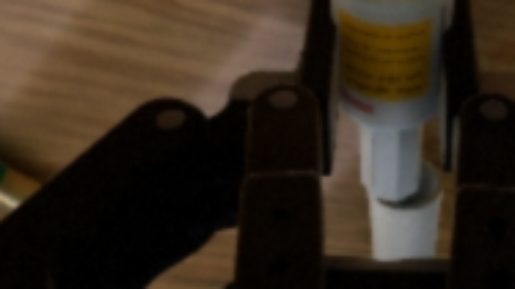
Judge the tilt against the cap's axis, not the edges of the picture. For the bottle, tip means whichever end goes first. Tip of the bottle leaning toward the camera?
No

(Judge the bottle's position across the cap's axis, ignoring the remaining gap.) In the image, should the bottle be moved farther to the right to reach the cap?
Yes

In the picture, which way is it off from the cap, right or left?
left

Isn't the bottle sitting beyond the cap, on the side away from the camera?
No
